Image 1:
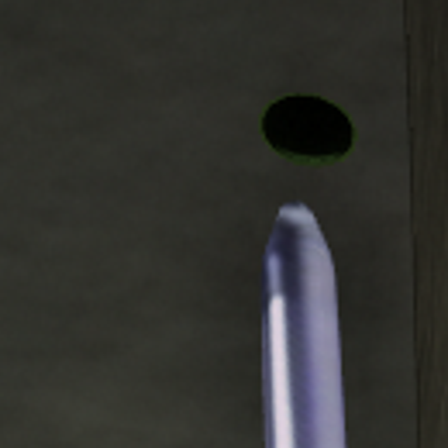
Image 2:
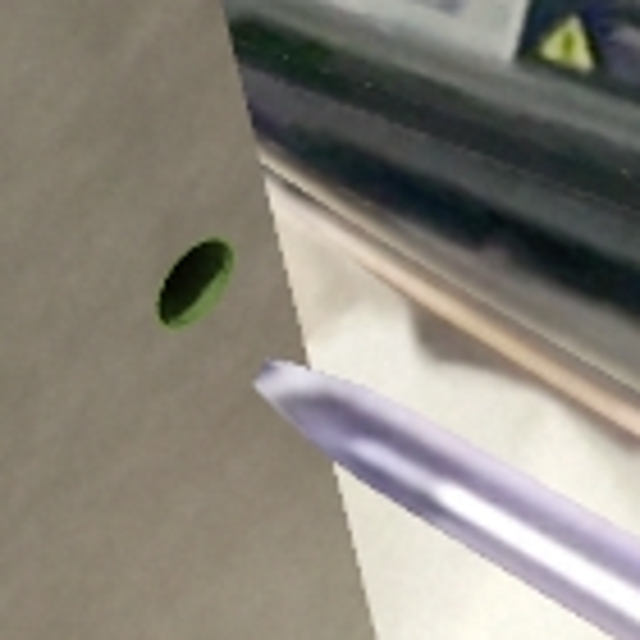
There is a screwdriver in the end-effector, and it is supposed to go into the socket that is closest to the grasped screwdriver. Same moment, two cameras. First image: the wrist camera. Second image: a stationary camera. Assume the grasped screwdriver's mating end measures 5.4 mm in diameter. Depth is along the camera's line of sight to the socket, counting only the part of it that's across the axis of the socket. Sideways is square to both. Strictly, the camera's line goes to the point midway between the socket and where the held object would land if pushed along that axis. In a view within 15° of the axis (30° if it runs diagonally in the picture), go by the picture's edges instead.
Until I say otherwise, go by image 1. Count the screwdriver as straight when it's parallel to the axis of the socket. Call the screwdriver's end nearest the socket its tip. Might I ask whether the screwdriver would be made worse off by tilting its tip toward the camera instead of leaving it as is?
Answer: Yes

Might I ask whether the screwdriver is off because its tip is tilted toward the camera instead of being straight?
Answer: Yes

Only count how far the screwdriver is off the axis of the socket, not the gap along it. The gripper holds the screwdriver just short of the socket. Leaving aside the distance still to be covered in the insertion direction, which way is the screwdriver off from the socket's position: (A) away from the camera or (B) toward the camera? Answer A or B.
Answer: A

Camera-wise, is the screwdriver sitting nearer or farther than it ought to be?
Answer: farther

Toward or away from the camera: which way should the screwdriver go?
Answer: Toward the camera

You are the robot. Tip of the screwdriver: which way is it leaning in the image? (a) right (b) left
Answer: b

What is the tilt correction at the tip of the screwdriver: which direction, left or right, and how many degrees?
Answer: Right, 14°

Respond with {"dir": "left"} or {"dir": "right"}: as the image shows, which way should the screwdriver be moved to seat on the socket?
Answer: {"dir": "left"}
